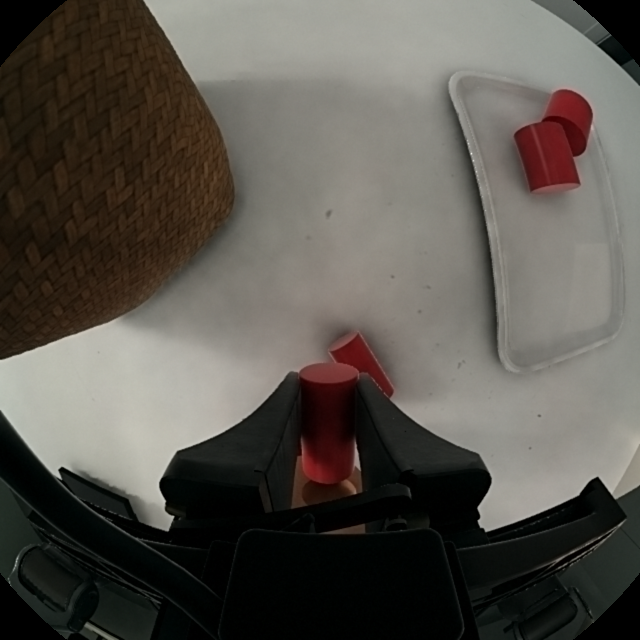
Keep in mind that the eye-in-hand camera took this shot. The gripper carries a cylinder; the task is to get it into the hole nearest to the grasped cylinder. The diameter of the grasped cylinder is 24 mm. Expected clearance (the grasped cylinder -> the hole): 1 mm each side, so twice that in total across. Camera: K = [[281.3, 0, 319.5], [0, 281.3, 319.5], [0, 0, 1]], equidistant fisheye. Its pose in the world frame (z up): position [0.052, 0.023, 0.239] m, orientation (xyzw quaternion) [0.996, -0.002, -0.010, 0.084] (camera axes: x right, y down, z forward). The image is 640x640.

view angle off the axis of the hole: 45 deg
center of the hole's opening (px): (328, 492)

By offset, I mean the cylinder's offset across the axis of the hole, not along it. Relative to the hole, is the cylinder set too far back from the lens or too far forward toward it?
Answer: Too far back from the lens, 5 mm.

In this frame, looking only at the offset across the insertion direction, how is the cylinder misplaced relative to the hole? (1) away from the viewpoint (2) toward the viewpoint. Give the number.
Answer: 1

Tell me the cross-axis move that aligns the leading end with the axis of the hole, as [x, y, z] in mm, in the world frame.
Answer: [0.2, 0.0, 5.0]
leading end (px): (328, 467)

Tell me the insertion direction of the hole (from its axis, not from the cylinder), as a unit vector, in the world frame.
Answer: [0.00, -1.00, 0.00]
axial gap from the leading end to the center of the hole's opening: 12 mm
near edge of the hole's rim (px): (328, 511)
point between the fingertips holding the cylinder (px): (328, 391)
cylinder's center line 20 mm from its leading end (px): (328, 433)
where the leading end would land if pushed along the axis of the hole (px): (328, 485)

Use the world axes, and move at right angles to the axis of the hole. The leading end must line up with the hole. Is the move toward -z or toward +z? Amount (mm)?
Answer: 5 mm +z
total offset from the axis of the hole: 5 mm
